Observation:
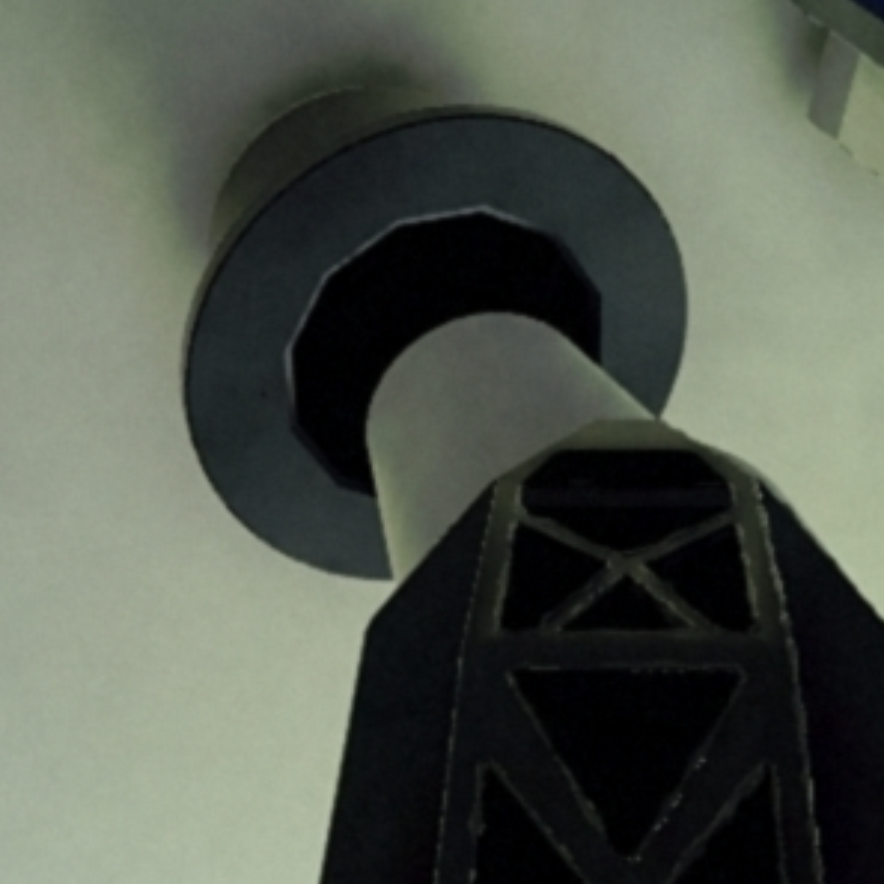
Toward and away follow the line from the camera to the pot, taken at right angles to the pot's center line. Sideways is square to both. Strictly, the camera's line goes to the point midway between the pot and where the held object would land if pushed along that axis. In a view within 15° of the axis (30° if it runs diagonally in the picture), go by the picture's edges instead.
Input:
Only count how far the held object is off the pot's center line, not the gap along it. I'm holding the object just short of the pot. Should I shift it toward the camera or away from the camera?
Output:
I should shift it away from the camera.

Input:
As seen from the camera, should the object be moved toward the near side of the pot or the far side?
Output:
far
